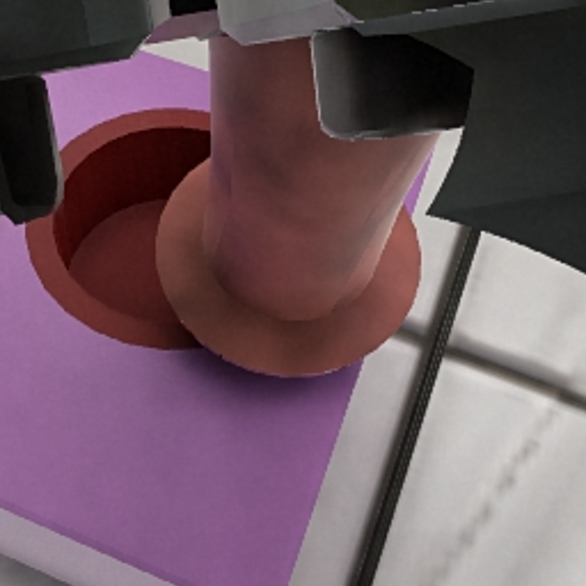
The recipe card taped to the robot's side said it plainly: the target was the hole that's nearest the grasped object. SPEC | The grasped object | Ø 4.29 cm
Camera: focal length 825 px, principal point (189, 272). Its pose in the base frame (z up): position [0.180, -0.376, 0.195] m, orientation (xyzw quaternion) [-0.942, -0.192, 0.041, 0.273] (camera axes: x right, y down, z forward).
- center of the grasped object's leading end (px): (286, 256)
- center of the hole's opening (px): (174, 217)
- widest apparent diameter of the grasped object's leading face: 257 px
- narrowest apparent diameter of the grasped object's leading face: 226 px
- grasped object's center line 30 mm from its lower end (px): (311, 154)
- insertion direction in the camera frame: [-0.03, 0.53, 0.85]
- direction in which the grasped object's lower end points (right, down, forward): [-0.01, 0.44, 0.90]
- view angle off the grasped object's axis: 28 degrees
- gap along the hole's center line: 8.2 mm
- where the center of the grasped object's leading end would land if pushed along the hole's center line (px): (280, 282)
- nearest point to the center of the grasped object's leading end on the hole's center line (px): (174, 190)
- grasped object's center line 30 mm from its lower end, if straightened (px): (314, 135)

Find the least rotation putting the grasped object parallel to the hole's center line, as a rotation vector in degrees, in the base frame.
[-6, -1, 0]

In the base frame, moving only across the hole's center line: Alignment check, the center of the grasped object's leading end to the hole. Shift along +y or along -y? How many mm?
+y, 5.3 mm

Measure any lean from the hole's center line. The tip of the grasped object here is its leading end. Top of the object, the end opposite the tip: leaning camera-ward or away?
Camera-ward

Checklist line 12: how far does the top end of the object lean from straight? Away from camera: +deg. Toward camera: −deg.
-6°

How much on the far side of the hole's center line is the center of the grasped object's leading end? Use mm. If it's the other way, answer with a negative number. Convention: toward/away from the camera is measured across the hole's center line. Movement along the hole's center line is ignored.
-11.2

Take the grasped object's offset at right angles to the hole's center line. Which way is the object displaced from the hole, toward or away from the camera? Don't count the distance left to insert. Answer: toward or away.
toward

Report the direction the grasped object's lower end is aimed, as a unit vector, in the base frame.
[-0.02, 0.10, -0.99]
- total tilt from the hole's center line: 6 degrees
